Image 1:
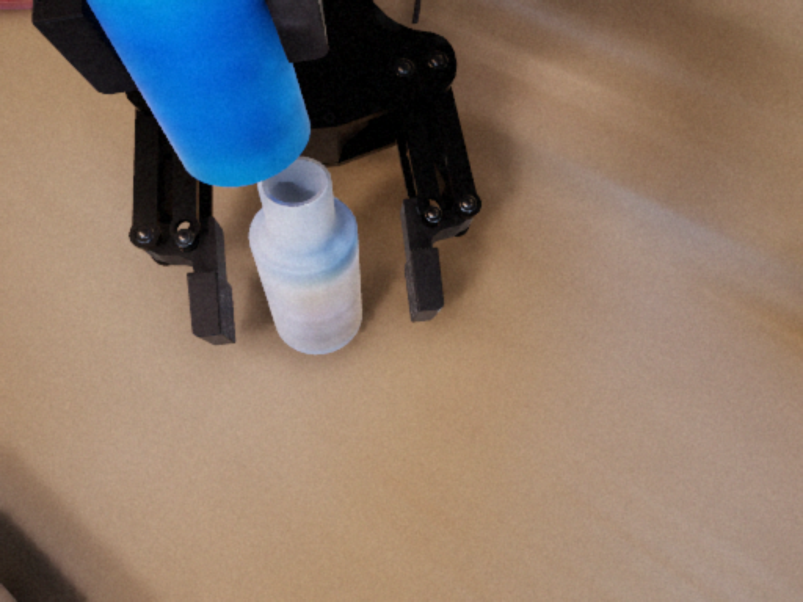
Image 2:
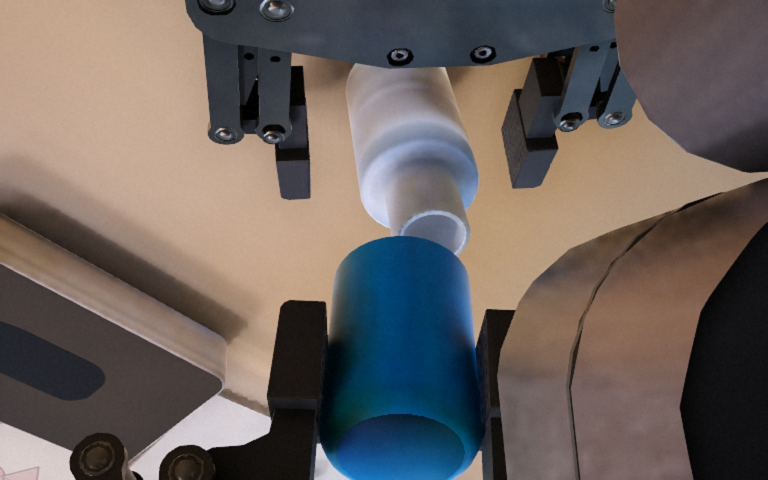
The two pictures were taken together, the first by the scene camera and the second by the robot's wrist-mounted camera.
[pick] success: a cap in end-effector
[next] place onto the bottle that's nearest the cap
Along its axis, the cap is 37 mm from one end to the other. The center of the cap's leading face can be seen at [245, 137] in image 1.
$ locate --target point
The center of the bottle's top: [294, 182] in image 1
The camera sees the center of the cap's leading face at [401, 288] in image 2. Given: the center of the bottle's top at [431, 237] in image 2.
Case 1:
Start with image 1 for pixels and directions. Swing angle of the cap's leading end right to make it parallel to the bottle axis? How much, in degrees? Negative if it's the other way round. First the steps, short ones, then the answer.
Leading end at [245, 137]
20 mm back along its center line: [205, 45]
If it were straight, that would be at [221, 44]
The difference has a component of 15.7 px left
At about 6.18 px/mm, that's 15.7 / 6.18 = 2.5 mm
Its tail end leans asin(2.5 / 20) = 7° that way, so its leading end points right
So: -7
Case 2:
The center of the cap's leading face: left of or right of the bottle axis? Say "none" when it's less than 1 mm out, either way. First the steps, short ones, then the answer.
Leading end at [245, 137], bottle at [294, 182]
Gap along the axis ≈ 13.8 mm
Pushed straight on, it lands at [258, 186]
Its miss has a component of 36.6 px left
Scale that way ≈ 4.66 px/mm
Offset = 36.6 / 4.66 = 7.9 mm
So: left
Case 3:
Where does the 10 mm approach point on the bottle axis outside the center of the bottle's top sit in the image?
[288, 147]
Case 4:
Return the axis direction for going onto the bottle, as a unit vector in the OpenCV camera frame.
[-0.03, 0.53, 0.85]
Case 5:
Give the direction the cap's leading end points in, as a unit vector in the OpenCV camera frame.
[0.10, 0.52, 0.85]
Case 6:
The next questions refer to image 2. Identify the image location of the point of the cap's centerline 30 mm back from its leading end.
[400, 415]
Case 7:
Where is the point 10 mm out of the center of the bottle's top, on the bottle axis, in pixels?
[439, 270]
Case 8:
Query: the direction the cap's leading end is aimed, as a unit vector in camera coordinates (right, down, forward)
[0.02, -0.65, 0.76]
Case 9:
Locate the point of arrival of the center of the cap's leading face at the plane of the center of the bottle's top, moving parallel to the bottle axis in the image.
[393, 240]
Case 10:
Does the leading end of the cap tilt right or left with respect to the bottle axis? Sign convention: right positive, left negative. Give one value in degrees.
+7
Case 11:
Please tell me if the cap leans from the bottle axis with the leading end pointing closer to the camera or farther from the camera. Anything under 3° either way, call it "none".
none
